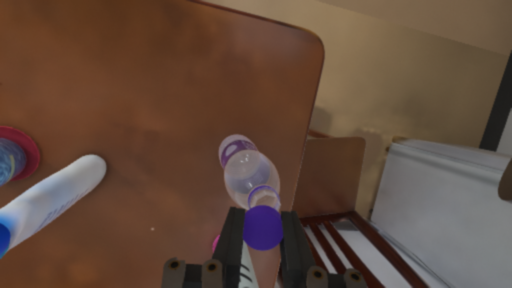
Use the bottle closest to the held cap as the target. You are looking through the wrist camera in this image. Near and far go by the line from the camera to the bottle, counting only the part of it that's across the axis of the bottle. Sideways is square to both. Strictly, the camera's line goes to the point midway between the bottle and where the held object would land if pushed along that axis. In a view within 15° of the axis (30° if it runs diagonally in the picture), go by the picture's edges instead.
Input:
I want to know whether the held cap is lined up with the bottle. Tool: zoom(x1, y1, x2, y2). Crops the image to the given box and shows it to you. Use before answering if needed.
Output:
zoom(220, 160, 320, 260)
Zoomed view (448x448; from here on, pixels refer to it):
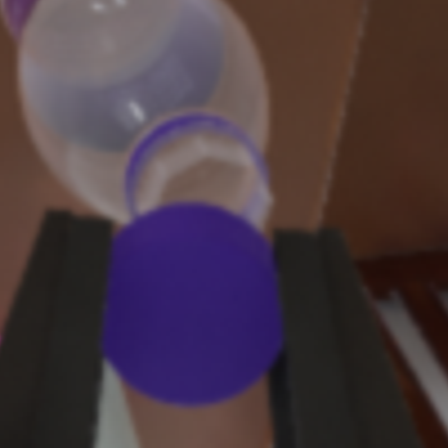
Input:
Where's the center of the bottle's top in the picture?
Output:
[210, 211]
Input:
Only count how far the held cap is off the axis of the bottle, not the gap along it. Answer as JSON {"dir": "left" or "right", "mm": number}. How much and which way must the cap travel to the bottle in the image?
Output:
{"dir": "right", "mm": 9.8}
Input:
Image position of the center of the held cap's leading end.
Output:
[189, 286]
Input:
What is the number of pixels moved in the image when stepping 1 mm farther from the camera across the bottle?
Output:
4.3
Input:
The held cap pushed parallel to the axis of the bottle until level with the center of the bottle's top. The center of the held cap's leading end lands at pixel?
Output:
[155, 208]
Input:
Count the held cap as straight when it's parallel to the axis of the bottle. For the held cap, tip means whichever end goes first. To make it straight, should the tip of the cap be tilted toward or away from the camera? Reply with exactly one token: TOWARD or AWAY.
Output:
TOWARD
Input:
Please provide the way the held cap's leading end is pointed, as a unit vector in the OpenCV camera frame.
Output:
[0.02, -0.21, 0.98]
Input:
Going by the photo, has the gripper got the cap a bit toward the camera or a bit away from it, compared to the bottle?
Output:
A bit toward the camera, 6.5 mm.
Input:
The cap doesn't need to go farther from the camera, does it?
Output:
Yes, it does.
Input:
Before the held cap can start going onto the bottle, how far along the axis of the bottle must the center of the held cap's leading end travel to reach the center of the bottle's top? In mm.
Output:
29.5 mm
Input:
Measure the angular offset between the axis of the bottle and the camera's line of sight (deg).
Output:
31.2 degrees
